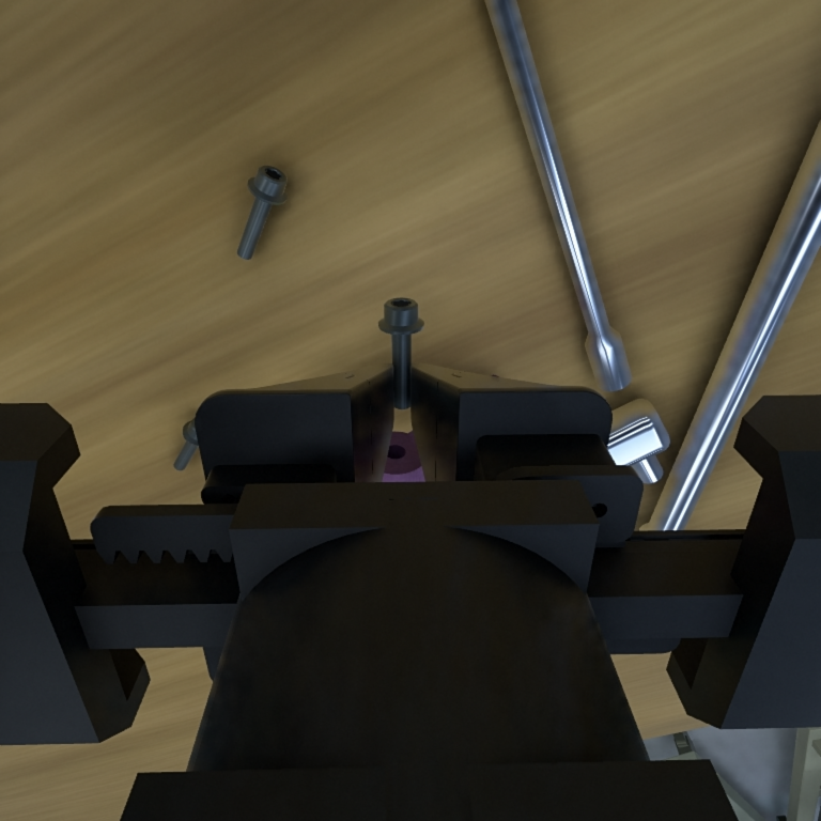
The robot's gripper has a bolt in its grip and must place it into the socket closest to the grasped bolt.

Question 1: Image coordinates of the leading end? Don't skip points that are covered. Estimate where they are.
(402, 405)
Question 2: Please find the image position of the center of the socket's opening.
(395, 451)
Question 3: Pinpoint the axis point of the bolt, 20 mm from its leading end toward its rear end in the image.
(401, 345)
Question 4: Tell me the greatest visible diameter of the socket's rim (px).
22 px
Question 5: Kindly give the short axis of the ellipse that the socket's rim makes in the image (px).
14 px
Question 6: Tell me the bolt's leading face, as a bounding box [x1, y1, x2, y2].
[393, 400, 411, 409]
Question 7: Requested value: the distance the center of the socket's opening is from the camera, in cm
20.5 cm
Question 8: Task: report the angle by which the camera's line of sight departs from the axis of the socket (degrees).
49 degrees
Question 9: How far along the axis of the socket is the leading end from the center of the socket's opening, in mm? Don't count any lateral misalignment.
25.1 mm
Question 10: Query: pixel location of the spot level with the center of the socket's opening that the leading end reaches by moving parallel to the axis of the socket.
(400, 465)
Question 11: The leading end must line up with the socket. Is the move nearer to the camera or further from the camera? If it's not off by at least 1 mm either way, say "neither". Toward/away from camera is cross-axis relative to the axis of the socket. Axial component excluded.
further
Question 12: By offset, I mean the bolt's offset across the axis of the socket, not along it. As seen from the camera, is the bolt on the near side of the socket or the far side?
near
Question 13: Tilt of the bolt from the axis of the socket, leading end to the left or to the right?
right
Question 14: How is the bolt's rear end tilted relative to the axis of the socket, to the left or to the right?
left
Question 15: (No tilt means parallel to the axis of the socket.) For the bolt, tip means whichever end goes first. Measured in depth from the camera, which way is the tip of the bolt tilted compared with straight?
Toward the camera
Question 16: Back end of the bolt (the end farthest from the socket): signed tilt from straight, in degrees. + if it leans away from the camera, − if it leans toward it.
6°
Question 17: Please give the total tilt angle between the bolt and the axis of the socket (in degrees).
7 degrees
